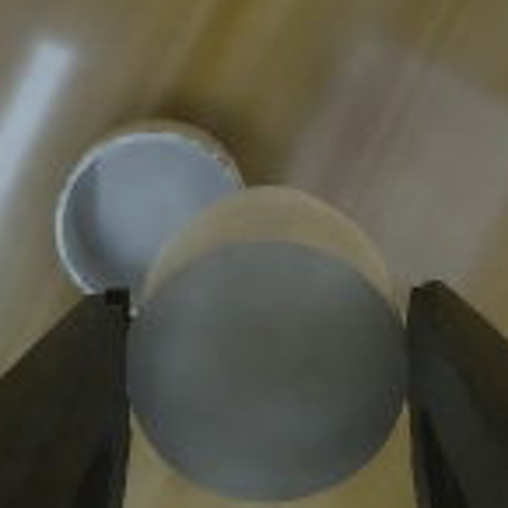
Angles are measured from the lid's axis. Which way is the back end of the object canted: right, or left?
It's canted left.
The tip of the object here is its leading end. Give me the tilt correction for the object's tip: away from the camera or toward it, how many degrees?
Away from the camera, 3°
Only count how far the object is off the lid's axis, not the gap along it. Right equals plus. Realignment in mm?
-18.9 mm
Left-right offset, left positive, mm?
-18.9 mm
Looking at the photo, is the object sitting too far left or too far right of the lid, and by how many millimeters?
Too far right, 18.9 mm
